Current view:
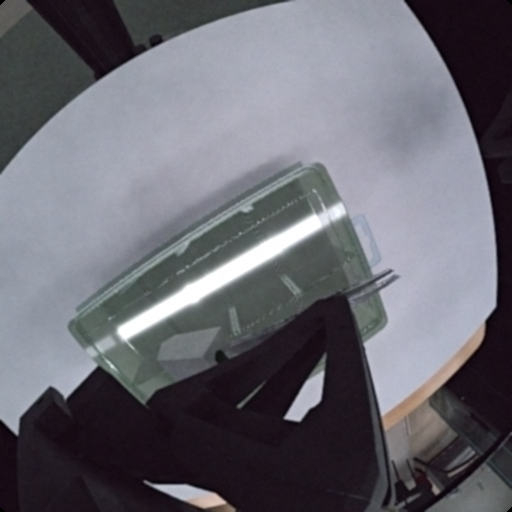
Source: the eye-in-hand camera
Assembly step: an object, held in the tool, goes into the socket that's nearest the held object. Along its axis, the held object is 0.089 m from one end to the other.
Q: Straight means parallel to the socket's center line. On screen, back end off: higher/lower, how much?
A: Higher, 13°

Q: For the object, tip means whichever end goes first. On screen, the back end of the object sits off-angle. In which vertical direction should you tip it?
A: Down

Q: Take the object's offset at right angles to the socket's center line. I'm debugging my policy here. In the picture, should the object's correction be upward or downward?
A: Downward

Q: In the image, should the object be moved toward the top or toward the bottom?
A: Bottom

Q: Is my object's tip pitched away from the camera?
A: No.

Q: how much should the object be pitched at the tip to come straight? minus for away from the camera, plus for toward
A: -15°

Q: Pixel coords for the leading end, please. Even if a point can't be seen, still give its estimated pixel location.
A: (224, 352)

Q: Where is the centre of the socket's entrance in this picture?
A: (222, 359)

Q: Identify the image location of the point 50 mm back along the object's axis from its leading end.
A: (321, 310)

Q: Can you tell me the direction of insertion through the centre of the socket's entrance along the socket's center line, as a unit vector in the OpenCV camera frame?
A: [-0.81, 0.32, 0.49]

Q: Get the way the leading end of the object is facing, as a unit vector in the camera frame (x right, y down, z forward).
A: [-0.88, 0.45, 0.17]

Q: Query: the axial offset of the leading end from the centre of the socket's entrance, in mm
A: 3 mm

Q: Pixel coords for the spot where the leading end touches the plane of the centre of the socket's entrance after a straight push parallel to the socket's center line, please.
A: (220, 352)

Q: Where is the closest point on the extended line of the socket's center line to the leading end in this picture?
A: (227, 359)

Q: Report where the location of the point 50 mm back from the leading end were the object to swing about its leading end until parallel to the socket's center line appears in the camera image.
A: (322, 335)
